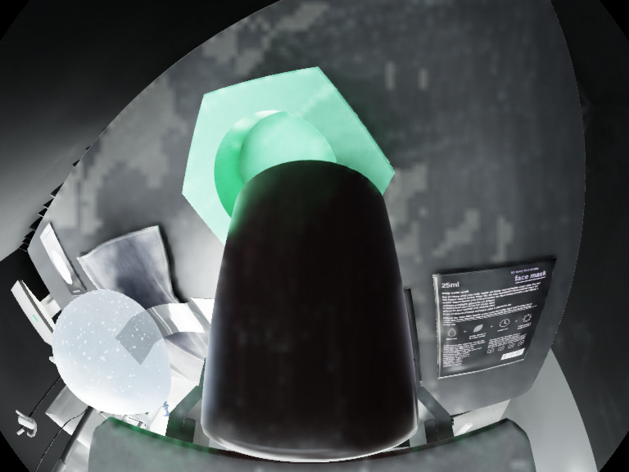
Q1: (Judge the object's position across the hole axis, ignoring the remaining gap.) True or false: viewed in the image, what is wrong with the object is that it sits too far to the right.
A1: True

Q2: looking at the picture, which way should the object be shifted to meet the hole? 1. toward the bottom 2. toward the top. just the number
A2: 2

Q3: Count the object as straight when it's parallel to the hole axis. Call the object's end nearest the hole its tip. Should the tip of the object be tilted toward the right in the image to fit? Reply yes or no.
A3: yes

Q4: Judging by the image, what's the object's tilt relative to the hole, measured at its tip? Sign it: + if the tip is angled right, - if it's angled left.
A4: -10°

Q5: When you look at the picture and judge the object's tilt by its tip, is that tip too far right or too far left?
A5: The tip is too far left.

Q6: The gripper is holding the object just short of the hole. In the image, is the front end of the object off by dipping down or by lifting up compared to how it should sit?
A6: up
